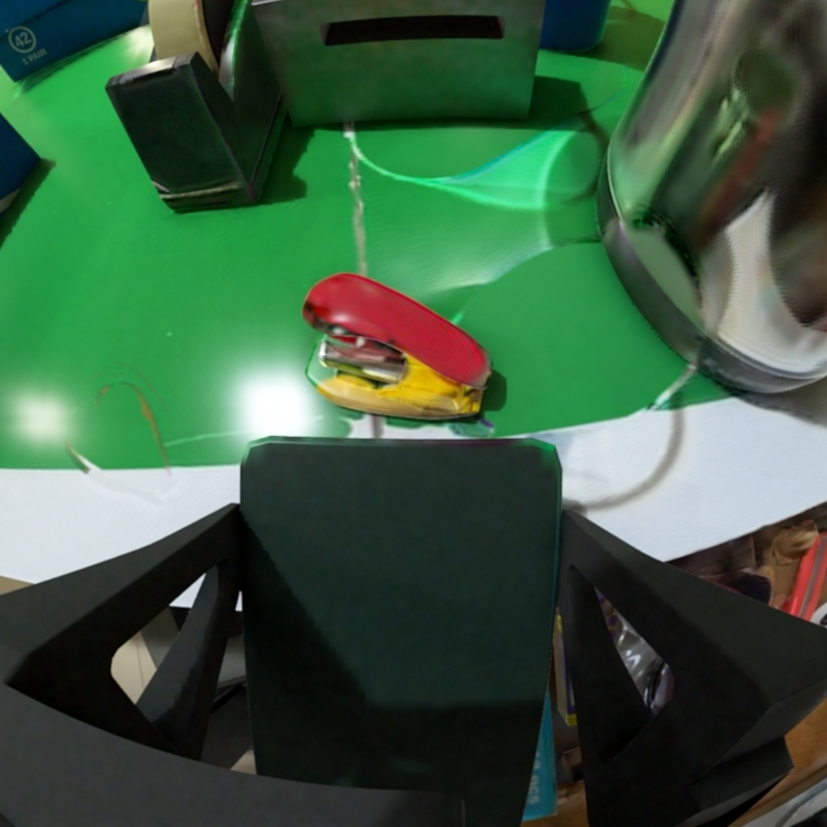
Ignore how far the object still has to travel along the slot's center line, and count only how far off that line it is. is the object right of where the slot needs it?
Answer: no

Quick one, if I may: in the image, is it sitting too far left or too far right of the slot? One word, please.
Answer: left

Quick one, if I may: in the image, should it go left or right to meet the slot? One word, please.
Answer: right

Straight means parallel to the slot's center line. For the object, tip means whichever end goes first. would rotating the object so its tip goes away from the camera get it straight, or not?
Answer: yes

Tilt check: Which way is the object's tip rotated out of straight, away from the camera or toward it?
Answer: The tip is rotated 9.4° toward the camera.
